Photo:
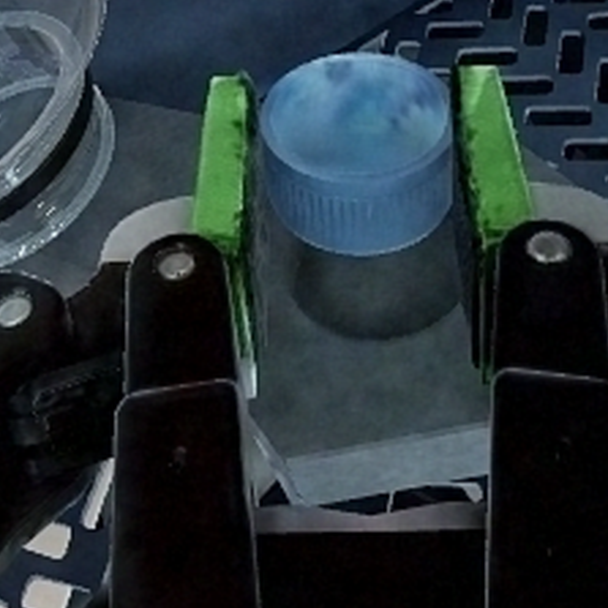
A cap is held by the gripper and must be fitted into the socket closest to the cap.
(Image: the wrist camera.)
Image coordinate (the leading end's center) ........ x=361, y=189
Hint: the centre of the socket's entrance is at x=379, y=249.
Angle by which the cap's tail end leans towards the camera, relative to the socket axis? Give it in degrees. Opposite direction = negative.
-5
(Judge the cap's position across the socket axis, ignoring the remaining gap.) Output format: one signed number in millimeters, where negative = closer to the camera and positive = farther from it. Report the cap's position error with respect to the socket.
-2
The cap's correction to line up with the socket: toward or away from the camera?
Away
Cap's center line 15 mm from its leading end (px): x=358, y=119
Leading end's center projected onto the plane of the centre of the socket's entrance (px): x=380, y=260
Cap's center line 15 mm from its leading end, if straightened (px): x=344, y=127
